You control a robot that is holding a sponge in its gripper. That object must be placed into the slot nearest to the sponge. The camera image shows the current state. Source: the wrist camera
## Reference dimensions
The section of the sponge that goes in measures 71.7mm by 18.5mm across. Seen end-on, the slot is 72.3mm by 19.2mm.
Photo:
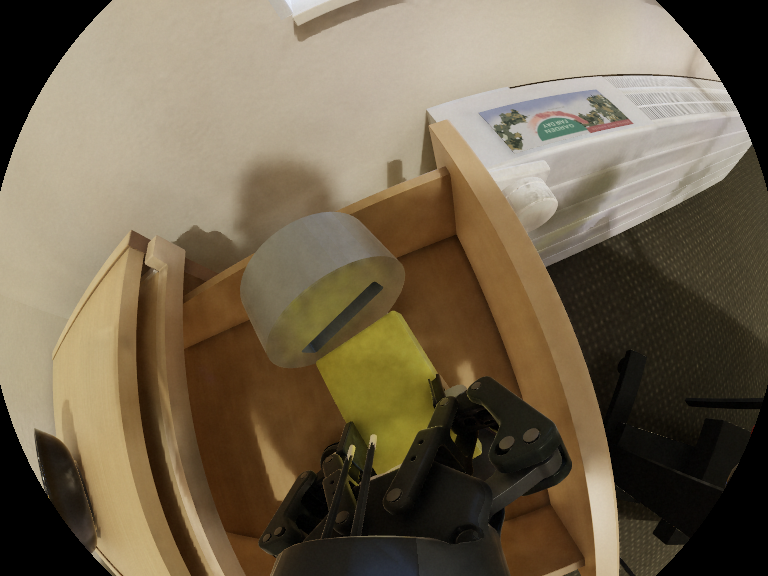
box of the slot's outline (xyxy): [300, 280, 384, 353]
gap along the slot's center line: 12 mm
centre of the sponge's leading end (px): (356, 337)
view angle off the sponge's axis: 75 deg
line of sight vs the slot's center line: 66 deg
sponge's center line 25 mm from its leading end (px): (373, 367)
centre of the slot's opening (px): (341, 320)
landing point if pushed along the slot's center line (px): (347, 325)
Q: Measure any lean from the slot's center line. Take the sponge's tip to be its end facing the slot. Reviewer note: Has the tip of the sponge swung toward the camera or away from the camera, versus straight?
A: The tip has swung 5° toward the camera.
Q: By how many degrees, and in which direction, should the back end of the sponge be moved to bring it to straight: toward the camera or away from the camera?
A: 5°, toward the camera
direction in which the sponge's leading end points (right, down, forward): [-0.50, -0.79, 0.35]
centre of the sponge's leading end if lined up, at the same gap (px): (350, 332)
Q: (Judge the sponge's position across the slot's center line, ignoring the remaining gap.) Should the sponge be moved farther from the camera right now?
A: No
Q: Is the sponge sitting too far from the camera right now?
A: Yes
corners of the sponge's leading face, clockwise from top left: (314, 361), (392, 308), (400, 312), (326, 361)
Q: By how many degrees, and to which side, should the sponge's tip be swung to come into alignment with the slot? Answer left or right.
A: 8 degrees, left
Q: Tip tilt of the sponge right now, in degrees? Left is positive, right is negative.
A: -8°
